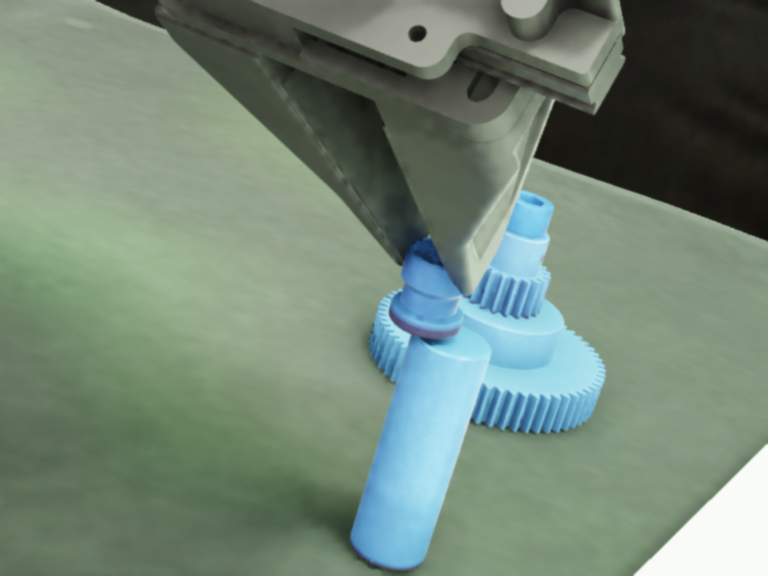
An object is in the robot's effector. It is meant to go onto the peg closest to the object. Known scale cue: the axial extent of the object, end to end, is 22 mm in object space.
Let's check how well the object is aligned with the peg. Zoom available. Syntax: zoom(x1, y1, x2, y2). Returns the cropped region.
zoom(280, 180, 530, 430)
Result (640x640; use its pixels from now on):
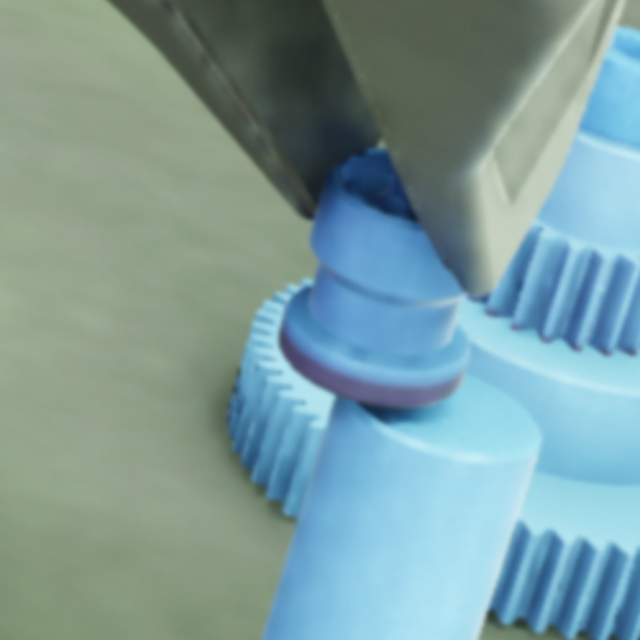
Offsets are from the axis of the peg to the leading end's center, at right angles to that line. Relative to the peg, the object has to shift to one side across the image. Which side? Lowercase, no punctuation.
right
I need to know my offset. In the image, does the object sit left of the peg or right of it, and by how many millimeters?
Left of it, 6.2 mm
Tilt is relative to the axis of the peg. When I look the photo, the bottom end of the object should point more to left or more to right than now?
left
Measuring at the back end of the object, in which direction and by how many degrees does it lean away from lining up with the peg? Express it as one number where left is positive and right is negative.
+2.5°
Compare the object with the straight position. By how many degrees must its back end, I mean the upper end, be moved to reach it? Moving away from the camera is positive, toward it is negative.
+3.8°
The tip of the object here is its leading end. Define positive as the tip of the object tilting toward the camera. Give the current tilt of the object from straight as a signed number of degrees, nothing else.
-3.8
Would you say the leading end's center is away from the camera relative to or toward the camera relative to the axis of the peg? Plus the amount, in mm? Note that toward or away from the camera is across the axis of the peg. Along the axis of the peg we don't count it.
away, 0.1 mm
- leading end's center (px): [369, 362]
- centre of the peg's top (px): [442, 405]
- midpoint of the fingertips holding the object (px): [427, 184]
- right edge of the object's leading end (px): [461, 387]
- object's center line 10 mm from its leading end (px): [398, 246]
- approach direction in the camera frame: [-0.26, 0.89, 0.38]
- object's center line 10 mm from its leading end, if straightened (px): [405, 244]
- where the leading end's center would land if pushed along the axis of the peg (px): [363, 380]
